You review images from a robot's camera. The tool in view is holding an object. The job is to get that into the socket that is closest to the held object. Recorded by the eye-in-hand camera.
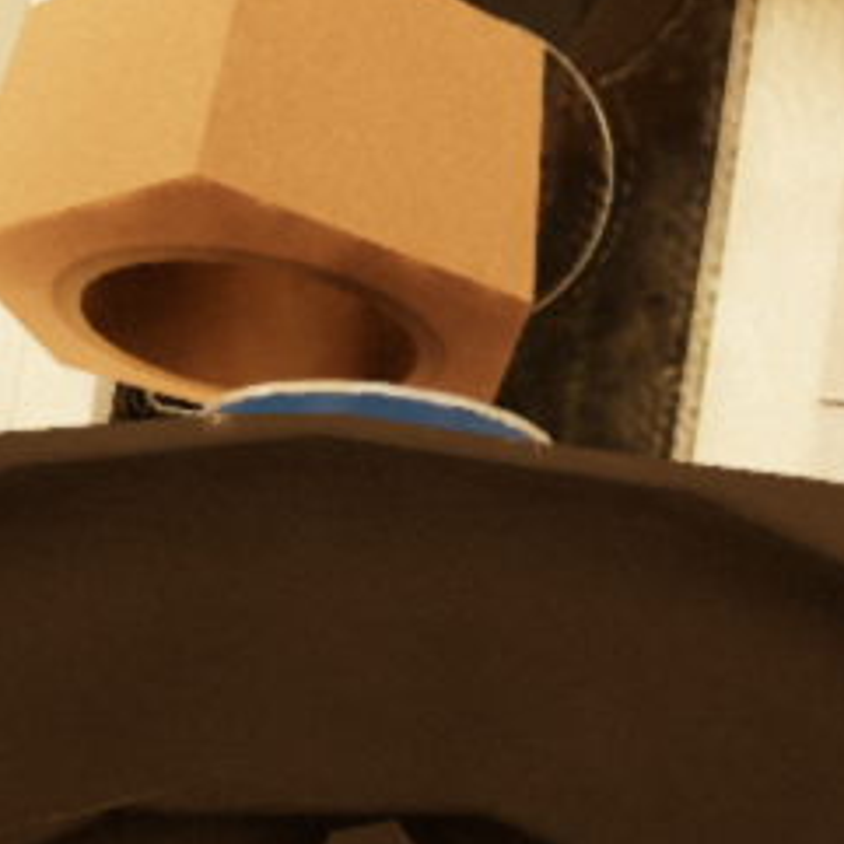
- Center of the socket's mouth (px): [250, 341]
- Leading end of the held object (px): [373, 443]
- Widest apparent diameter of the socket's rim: 343 px
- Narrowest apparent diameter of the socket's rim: 125 px
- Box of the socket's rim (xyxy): [79, 260, 419, 398]
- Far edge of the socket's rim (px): [252, 393]
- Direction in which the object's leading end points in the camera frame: [0.11, -0.90, 0.42]
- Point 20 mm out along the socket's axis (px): [232, 433]
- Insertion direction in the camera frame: [0.14, -0.91, 0.40]
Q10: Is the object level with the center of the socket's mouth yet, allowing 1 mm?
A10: No
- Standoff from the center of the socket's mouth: 21.3 mm
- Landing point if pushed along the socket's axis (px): [386, 339]
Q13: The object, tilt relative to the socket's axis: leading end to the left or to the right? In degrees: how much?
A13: Left, 1°
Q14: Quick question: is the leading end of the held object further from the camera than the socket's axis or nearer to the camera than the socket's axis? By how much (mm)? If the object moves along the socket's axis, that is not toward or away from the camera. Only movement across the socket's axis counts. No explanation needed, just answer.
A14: Nearer, 12.6 mm
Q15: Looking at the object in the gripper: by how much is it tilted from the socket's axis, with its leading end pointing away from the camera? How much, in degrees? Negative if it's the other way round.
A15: +1
